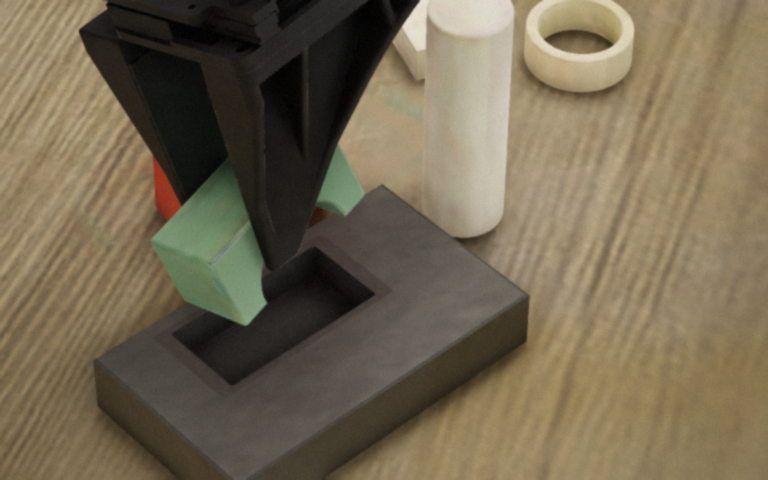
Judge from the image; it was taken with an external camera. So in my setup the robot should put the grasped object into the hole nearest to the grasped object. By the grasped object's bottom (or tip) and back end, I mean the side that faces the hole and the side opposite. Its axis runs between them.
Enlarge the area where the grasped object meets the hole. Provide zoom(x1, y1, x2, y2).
zoom(50, 80, 440, 470)
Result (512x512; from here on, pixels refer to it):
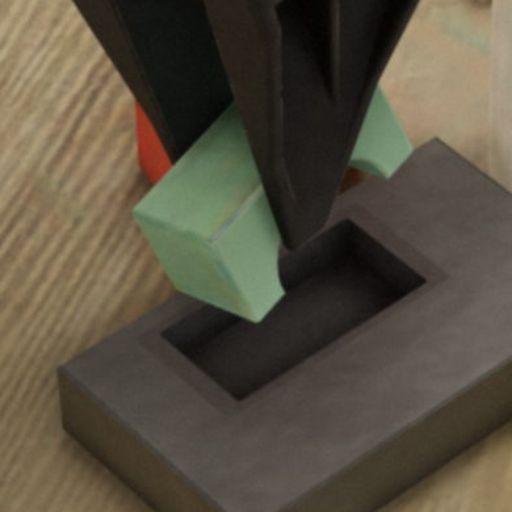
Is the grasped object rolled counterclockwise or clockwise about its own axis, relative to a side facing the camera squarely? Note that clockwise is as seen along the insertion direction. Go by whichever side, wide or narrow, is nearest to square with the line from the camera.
counterclockwise
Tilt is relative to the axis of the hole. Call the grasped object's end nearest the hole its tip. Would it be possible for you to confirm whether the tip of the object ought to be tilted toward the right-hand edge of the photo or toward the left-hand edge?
It ought to be tilted toward the left-hand edge.
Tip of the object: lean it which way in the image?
Left
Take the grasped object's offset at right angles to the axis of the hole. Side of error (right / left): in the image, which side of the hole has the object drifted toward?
Right
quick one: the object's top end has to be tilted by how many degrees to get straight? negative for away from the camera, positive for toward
+2°
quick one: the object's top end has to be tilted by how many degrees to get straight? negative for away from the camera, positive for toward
+2°
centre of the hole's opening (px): (294, 307)
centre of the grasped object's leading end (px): (296, 220)
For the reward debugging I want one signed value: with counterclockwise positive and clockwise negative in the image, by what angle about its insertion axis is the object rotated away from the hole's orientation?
7°
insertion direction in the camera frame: [-0.01, 0.72, 0.69]
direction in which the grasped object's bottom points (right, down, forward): [0.36, 0.68, 0.64]
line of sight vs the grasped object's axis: 51°
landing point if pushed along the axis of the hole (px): (298, 303)
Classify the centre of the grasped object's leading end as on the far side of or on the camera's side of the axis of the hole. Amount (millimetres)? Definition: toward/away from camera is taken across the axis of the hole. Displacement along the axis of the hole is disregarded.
1.1 mm to the far side
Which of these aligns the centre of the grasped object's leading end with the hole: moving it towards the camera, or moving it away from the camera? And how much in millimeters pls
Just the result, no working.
1.1 mm towards
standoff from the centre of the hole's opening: 28.9 mm
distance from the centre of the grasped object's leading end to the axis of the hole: 1.5 mm
